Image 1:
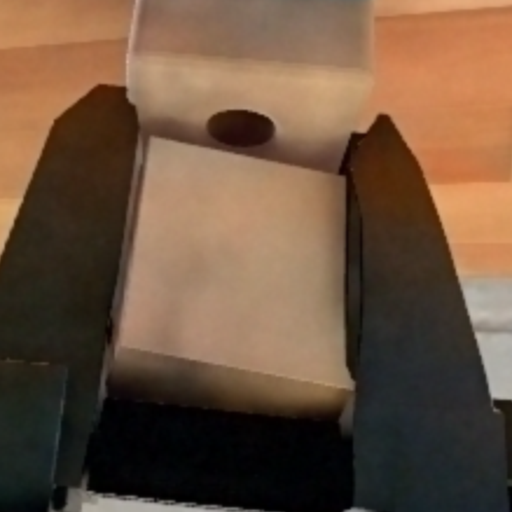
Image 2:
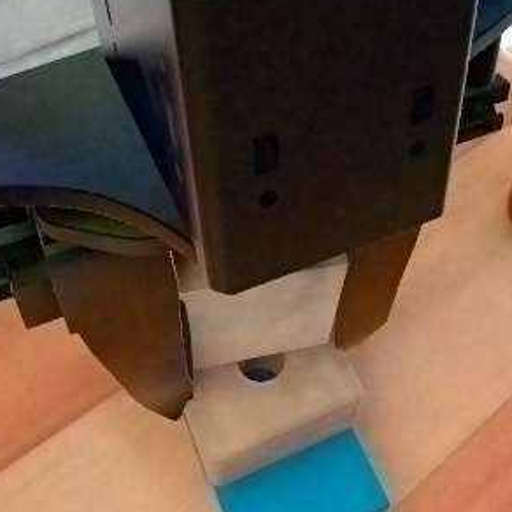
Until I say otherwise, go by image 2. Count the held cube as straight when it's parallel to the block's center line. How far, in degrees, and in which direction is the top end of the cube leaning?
2° to the right

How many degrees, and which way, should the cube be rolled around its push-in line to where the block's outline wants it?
11° counterclockwise.

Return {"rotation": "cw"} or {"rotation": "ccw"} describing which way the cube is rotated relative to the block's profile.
{"rotation": "cw"}

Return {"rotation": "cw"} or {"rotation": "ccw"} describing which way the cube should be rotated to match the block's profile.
{"rotation": "ccw"}

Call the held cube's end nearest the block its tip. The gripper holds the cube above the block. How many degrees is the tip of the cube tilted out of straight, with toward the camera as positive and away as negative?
-4°

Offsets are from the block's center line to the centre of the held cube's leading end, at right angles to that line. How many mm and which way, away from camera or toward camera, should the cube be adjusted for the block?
11 mm toward the camera.

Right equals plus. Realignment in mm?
5 mm

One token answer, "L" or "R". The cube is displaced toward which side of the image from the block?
L
